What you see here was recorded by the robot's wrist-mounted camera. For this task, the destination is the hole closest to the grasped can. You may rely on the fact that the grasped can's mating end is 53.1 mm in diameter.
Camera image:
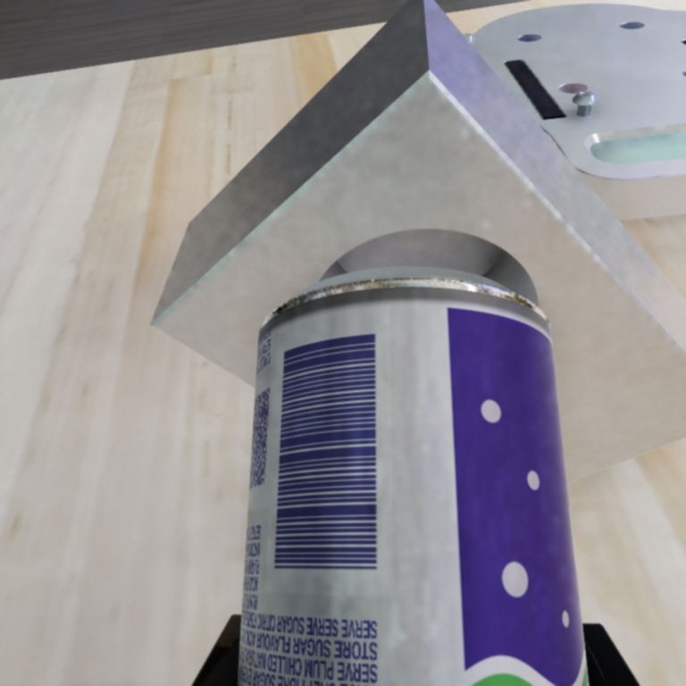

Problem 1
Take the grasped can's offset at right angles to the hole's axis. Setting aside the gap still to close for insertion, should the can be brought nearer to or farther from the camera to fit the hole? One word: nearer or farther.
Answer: farther

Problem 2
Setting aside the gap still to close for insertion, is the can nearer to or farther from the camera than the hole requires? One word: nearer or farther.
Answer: nearer

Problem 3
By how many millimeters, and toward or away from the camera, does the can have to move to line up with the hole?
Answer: 23.2 mm away from the camera.

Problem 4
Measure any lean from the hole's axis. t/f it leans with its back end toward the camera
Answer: false

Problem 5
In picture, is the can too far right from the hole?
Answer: No

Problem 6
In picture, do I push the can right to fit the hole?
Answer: Yes
